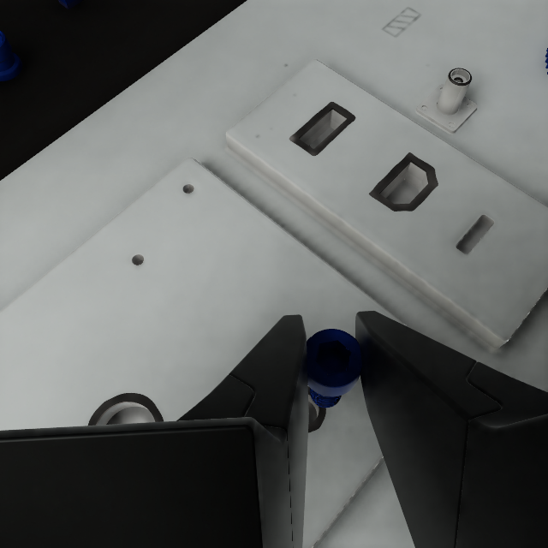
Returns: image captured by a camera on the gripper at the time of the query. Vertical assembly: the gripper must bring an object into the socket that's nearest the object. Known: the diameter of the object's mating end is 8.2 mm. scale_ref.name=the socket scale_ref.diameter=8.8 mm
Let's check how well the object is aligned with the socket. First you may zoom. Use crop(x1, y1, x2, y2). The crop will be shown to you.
crop(270, 340, 370, 440)
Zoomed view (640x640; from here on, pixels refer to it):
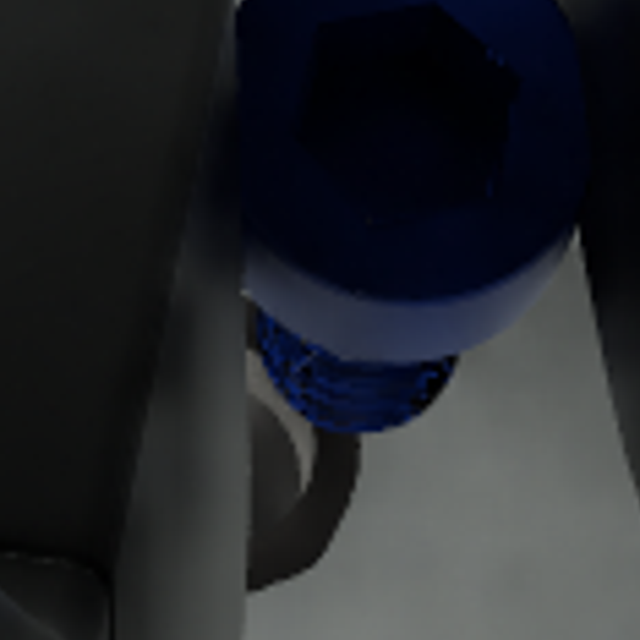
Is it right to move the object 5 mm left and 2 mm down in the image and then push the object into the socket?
No. Swing the object's rear end 2.4° down in the image, pivoting on its lower end. Then make that move, and push it straight in.
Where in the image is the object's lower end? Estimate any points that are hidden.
[356, 331]
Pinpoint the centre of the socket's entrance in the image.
[214, 440]
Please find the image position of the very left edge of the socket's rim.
[112, 440]
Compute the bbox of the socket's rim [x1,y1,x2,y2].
[113, 338, 315, 544]
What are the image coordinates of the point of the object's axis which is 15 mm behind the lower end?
[379, 224]
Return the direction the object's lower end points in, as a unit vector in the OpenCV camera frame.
[0.04, 0.46, 0.89]
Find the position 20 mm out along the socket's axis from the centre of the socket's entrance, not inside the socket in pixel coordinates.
[239, 344]
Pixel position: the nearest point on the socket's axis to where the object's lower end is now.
[230, 378]
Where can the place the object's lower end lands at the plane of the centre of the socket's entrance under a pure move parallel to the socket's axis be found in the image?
[330, 396]
